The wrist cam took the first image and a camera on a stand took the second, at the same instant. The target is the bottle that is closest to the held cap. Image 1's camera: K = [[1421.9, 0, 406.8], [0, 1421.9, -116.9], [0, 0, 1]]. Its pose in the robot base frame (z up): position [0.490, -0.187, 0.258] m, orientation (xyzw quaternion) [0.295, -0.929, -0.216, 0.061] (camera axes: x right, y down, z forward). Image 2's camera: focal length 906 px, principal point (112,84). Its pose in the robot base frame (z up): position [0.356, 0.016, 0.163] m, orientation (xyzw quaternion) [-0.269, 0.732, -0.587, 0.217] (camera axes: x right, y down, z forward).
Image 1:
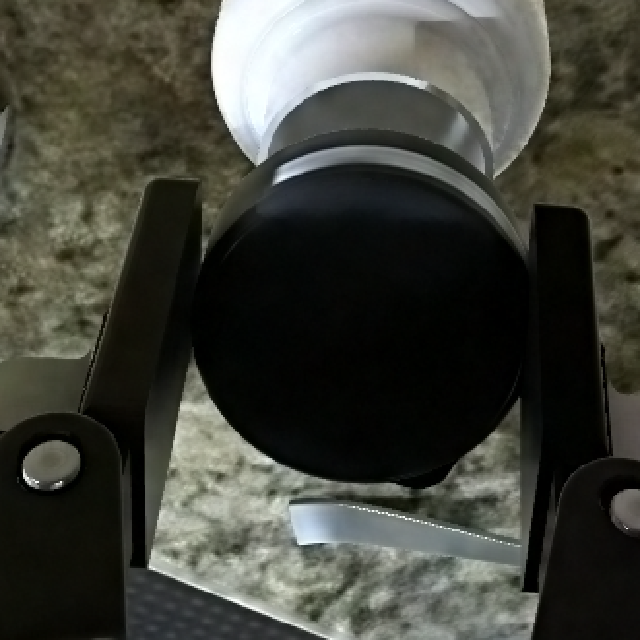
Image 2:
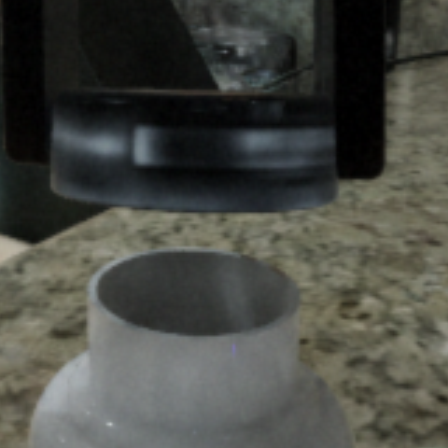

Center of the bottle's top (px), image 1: (375,171)
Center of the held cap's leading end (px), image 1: (367,276)
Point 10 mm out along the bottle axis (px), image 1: (372,220)
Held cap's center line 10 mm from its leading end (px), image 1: (364,320)
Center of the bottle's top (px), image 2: (193,288)
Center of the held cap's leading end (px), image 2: (192,192)
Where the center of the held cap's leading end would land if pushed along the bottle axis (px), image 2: (190,299)
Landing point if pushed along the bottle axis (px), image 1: (372,193)
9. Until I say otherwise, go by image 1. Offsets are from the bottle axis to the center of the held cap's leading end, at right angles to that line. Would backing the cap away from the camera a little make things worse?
Yes
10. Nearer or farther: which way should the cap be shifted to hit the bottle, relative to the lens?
Nearer
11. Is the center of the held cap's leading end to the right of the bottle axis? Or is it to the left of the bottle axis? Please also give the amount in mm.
Left, 0.2 mm
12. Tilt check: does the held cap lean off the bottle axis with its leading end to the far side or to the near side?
Far side
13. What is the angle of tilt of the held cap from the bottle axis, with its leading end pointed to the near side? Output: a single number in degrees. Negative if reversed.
-12
